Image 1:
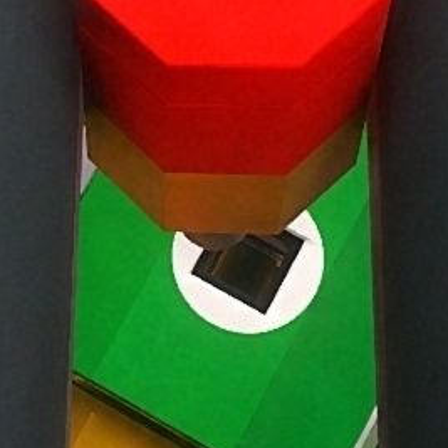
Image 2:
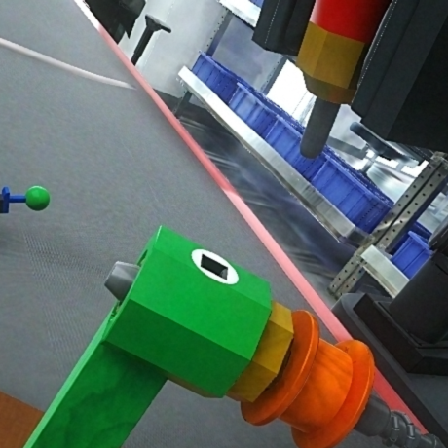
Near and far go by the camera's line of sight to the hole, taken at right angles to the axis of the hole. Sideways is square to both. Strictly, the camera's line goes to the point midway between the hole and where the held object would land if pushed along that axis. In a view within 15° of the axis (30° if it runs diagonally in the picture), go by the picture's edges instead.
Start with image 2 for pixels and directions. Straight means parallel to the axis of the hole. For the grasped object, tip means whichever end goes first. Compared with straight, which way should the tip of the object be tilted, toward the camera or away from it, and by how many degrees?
Toward the camera, 10.9°
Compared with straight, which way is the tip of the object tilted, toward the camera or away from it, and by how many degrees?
Away from the camera, 10.9°
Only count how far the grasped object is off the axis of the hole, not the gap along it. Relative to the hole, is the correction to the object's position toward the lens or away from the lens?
Away from the lens
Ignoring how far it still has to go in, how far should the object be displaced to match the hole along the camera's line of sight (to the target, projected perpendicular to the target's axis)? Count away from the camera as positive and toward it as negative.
+1.4 mm
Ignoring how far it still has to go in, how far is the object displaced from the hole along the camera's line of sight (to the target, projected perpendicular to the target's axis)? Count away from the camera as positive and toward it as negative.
-1.4 mm
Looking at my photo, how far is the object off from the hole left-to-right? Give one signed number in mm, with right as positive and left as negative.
+3.6 mm
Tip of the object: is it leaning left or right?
Right.
